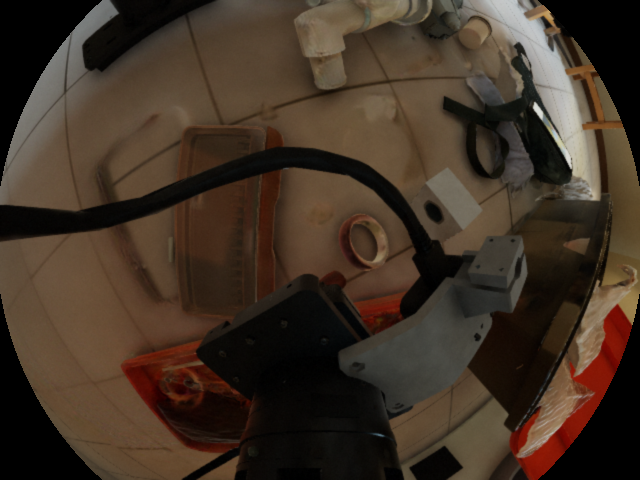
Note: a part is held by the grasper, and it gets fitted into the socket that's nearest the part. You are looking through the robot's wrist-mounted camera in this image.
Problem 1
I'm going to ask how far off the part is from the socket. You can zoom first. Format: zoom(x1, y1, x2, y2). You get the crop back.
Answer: zoom(320, 140, 490, 310)
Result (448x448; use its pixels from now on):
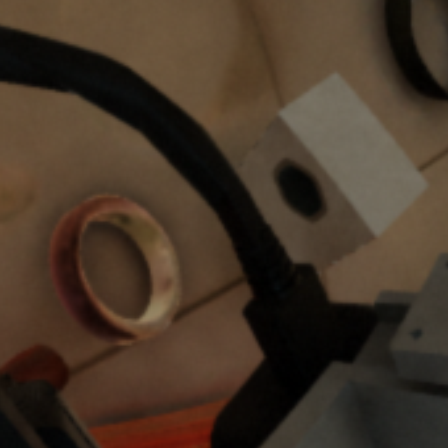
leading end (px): x=61, y=356
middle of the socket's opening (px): x=299, y=191
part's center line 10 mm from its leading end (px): x=36, y=376
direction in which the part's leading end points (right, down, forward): [0.78, -0.62, 0.13]
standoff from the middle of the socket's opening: 100.9 mm
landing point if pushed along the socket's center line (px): x=287, y=190
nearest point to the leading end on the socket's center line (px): x=68, y=362
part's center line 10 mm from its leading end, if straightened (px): x=34, y=374
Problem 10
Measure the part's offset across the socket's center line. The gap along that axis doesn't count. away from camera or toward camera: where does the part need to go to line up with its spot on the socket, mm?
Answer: toward camera, 6.3 mm
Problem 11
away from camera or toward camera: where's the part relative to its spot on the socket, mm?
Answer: away from camera, 6.3 mm
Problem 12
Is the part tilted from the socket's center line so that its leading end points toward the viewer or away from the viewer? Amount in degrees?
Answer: 0 degrees
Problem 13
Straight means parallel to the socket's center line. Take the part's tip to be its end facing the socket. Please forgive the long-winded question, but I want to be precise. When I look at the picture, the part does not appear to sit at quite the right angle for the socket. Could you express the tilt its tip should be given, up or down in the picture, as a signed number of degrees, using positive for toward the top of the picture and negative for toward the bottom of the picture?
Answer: -5°
